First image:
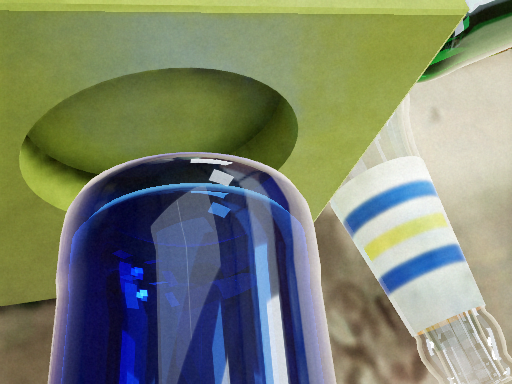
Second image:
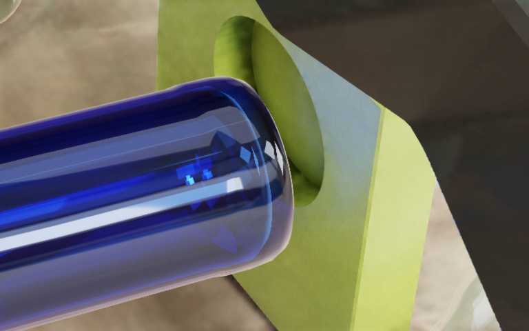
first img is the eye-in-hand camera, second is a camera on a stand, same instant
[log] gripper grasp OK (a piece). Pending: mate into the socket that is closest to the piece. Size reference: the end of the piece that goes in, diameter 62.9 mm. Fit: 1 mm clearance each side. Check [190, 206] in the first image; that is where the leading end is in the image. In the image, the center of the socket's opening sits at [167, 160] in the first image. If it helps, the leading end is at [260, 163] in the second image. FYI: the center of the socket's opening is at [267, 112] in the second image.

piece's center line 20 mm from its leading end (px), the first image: [192, 278]
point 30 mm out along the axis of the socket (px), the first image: [189, 277]
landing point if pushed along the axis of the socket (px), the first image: [187, 188]
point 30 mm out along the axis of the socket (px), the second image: [187, 143]
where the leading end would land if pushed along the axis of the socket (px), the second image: [274, 157]

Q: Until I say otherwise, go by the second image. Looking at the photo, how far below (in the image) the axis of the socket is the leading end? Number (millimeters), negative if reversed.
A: 14.6

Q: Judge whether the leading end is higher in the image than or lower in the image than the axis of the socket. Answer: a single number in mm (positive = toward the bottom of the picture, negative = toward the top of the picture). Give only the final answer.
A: 14.6
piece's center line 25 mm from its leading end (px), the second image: [189, 182]
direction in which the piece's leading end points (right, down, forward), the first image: [-0.09, -0.87, 0.48]
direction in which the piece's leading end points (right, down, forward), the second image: [0.91, -0.24, 0.34]
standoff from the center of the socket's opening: 5.5 mm

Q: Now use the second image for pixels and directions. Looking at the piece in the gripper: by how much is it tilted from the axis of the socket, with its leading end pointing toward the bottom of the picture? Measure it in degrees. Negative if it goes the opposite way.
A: 7

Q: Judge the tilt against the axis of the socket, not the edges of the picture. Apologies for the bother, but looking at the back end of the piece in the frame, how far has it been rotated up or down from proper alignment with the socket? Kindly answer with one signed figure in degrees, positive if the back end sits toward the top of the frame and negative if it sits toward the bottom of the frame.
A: +7°

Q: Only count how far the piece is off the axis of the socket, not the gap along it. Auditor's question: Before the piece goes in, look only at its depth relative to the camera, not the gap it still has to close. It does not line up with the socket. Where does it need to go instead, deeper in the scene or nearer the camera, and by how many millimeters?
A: Nearer the camera, 7.1 mm

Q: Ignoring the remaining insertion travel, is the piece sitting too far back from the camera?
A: Yes.

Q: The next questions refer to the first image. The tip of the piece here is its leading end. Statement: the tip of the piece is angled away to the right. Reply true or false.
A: true

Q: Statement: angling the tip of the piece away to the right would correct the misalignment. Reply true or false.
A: false
